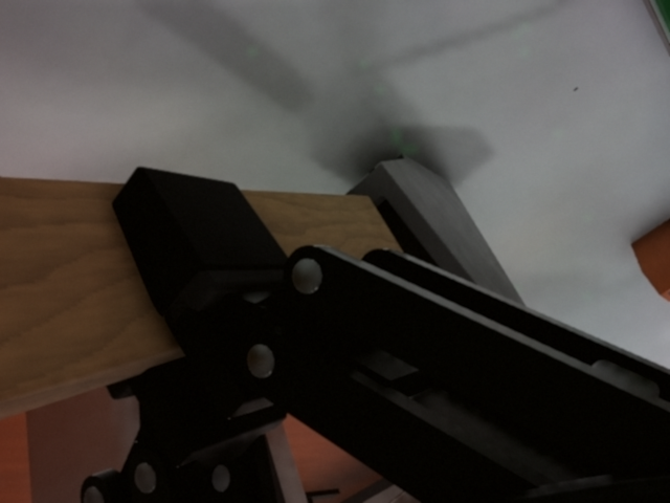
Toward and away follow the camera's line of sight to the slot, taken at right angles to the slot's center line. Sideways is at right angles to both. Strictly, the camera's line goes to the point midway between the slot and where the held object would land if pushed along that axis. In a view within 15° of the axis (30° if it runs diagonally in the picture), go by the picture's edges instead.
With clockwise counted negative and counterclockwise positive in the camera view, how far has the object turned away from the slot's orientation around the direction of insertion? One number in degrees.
-3.9°
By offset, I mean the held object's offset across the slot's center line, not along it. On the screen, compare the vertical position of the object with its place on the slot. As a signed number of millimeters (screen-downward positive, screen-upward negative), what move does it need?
+2.1 mm
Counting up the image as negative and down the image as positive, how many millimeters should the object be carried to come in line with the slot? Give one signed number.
+2.1 mm
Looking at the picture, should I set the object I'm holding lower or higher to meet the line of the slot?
lower
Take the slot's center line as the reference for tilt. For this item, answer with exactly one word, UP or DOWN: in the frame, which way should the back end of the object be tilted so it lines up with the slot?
DOWN
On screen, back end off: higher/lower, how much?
Higher, 7.2°
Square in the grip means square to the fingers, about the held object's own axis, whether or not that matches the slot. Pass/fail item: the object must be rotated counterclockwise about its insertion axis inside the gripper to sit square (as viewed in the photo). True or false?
True
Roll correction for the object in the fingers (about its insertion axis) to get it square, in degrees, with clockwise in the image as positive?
-9.9°
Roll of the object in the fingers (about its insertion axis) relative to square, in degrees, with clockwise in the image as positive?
9.9°
